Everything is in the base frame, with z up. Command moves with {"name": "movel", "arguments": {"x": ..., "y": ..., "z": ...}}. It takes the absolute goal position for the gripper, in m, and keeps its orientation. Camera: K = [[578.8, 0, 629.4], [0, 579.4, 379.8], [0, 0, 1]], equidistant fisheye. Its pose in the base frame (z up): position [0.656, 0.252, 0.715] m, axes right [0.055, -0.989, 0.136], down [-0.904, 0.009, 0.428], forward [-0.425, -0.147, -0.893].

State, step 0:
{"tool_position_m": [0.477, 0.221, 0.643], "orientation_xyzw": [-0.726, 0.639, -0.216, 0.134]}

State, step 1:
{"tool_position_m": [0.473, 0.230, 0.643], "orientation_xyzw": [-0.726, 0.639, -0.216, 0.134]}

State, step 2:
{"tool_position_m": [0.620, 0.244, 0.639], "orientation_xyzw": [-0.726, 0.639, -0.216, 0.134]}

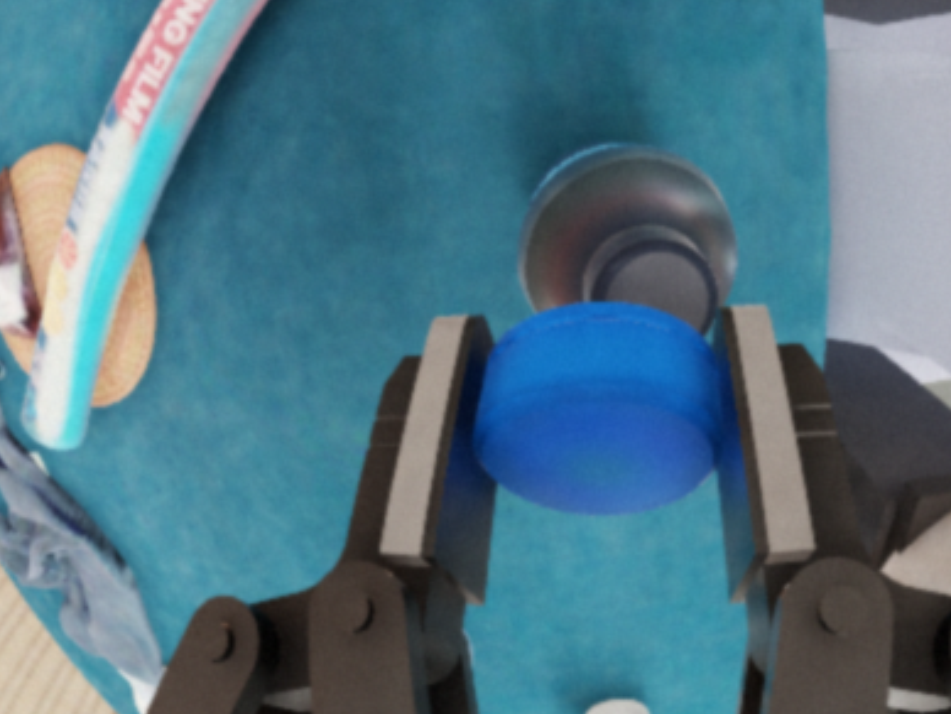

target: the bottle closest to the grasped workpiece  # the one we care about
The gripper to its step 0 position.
{"name": "movel", "arguments": {"x": 0.477, "y": 0.221, "z": 0.643}}
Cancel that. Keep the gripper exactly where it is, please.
{"name": "movel", "arguments": {"x": 0.620, "y": 0.244, "z": 0.639}}
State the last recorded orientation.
[-0.726, 0.639, -0.216, 0.134]
